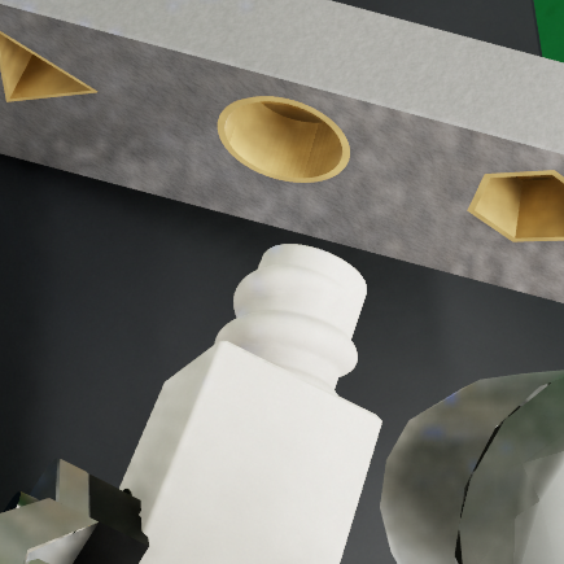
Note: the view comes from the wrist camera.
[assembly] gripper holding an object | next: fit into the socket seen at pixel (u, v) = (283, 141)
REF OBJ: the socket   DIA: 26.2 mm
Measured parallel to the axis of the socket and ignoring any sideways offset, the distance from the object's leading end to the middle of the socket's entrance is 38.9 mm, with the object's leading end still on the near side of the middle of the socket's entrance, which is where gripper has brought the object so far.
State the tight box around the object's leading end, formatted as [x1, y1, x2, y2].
[263, 242, 367, 302]
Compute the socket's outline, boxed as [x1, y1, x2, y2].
[225, 101, 342, 178]
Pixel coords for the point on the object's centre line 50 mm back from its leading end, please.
[216, 541]
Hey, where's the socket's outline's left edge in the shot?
[225, 124]
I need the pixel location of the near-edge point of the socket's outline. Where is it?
[292, 105]
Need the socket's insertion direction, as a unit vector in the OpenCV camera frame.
[0.21, -0.80, 0.56]
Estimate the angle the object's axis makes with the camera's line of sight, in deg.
63°
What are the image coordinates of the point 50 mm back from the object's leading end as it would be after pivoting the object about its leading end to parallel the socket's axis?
[243, 546]
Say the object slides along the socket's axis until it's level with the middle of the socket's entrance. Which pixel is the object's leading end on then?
[357, 111]
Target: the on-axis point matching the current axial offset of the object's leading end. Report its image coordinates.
[235, 295]
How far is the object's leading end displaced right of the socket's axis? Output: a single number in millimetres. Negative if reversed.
13.2
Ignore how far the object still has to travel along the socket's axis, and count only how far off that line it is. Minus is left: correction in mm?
-13.2 mm
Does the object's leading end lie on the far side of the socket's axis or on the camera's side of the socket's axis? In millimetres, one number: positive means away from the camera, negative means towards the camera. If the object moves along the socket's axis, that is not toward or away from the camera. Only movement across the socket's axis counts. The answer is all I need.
-17.2
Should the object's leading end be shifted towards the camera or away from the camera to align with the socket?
Away
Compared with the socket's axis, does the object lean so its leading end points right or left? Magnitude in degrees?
Right, 5°
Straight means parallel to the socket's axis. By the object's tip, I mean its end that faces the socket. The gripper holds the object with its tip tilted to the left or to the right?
The tip is tilted to the right.
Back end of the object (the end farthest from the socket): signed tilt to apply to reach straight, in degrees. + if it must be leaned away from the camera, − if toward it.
-3°
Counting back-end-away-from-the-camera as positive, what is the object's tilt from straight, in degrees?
3 degrees
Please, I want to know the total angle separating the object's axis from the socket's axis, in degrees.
6°
